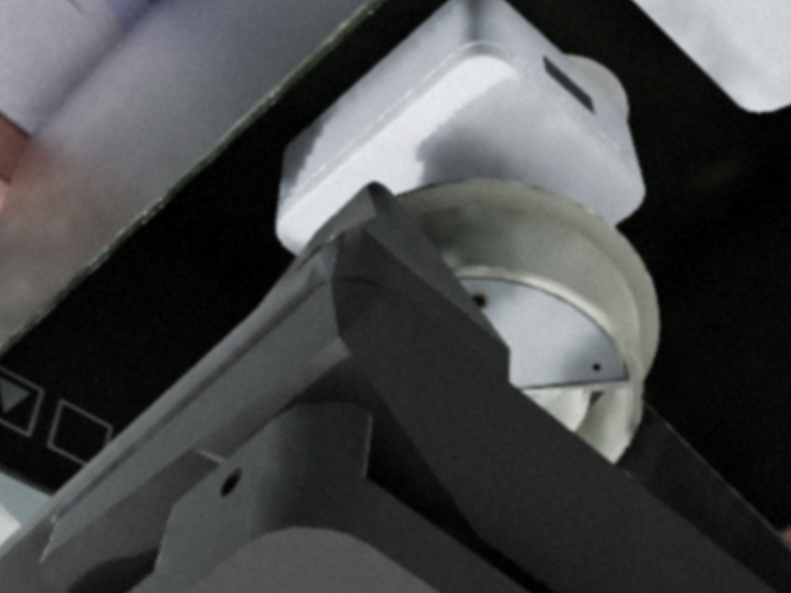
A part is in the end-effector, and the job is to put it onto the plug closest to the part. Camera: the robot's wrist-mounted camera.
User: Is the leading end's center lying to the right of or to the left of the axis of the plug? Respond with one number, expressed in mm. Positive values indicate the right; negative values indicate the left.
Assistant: 2.7
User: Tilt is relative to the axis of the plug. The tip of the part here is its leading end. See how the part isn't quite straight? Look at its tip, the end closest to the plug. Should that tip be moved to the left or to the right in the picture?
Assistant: Left
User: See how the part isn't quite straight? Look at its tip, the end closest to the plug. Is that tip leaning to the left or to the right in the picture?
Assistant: Right
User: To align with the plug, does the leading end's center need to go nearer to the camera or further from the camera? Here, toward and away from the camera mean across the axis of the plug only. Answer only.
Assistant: nearer
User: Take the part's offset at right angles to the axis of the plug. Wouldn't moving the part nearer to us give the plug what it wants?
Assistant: Yes
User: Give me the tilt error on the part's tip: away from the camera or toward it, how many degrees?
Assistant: Away from the camera, 6°
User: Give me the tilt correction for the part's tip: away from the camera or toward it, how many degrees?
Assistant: Toward the camera, 6°
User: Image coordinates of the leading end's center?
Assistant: (483, 323)
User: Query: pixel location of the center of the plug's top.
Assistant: (459, 215)
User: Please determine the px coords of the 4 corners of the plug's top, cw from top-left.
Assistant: (259, 234), (484, 40), (661, 196), (438, 355)
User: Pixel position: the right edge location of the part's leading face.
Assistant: (658, 319)
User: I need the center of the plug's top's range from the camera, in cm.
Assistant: 20.5 cm
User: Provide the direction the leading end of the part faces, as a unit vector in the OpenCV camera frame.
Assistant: [0.07, -0.57, 0.82]
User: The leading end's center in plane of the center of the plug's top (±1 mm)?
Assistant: no
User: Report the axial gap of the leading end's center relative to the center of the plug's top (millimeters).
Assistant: 21.1
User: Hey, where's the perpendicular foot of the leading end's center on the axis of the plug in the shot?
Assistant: (464, 298)
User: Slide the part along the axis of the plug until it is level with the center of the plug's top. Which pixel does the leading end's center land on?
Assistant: (476, 239)
